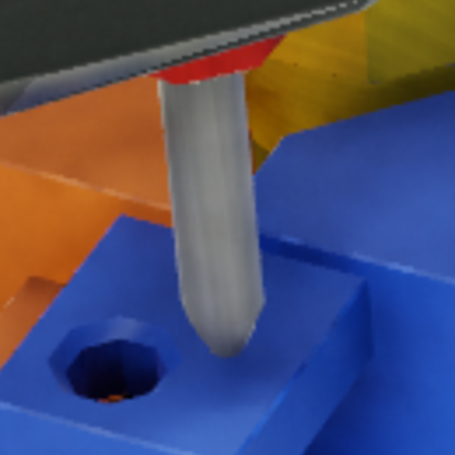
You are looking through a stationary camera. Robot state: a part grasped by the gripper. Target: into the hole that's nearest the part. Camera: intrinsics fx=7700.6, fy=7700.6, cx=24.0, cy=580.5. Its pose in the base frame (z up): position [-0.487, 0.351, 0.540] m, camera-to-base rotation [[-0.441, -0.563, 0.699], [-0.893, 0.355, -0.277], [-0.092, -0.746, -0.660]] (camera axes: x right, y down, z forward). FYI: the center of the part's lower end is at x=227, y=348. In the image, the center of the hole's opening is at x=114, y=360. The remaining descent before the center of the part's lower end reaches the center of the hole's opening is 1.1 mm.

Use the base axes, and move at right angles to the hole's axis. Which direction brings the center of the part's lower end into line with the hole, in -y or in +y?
+y
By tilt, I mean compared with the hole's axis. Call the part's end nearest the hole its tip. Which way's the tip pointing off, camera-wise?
Away from the camera.
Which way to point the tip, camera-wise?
Toward the camera.
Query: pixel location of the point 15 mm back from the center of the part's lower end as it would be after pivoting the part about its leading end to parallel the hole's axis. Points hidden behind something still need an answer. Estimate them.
x=212, y=196
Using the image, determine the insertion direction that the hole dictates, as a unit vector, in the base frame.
[0.00, 0.00, -1.00]
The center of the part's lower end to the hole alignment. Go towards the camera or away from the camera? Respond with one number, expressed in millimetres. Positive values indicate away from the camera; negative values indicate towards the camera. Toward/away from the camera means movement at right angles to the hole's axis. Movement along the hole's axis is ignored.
1
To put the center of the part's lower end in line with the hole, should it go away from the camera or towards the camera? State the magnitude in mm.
1 mm away
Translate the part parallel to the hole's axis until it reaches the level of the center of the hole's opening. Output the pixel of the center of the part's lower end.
x=228, y=359
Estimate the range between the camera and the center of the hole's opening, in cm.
59.5 cm
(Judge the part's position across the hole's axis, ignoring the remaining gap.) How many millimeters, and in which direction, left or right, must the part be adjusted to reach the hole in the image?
9 mm, left
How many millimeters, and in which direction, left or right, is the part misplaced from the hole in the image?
9 mm, right
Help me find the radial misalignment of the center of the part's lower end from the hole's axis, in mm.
9
